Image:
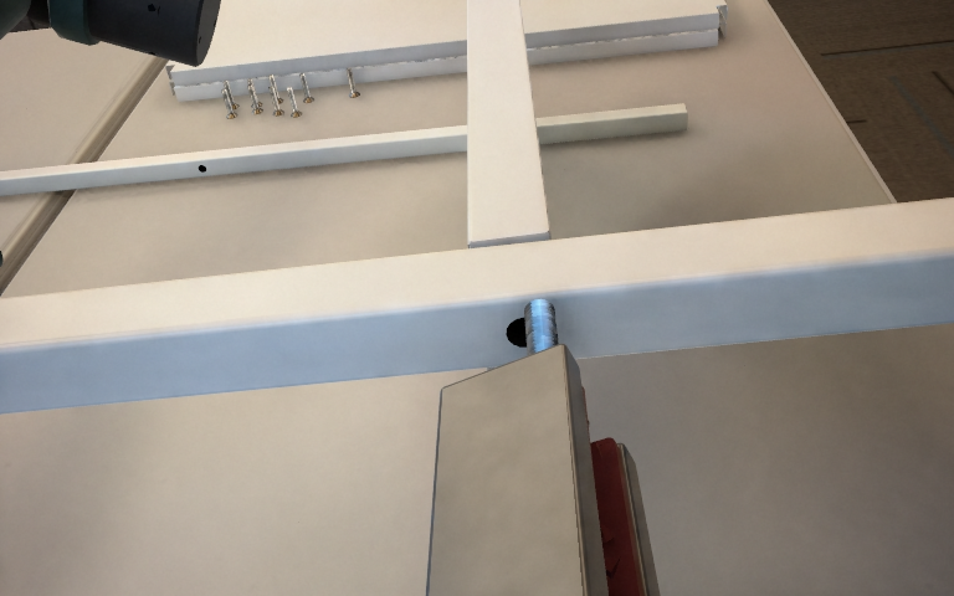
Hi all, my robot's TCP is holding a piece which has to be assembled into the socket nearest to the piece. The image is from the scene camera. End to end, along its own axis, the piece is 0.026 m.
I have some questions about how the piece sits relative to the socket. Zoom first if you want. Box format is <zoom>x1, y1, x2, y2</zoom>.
<zoom>480, 230, 620, 370</zoom>
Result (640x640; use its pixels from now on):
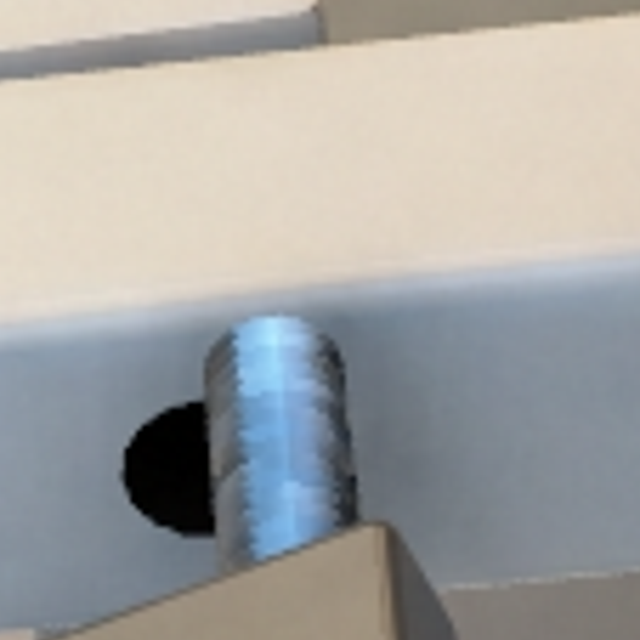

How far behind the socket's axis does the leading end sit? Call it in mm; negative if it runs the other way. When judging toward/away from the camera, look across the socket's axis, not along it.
-6.0

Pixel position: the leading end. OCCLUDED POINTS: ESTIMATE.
[272, 360]

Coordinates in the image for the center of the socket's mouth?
[211, 468]

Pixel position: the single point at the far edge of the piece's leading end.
[277, 414]

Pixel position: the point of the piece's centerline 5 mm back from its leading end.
[281, 454]

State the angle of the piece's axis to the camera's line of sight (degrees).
39°

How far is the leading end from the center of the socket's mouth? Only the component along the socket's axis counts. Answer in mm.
1.7 mm

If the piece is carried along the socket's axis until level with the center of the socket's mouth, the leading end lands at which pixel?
[269, 330]

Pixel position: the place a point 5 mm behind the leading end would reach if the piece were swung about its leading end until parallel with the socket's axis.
[281, 453]

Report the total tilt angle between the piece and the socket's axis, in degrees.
1°
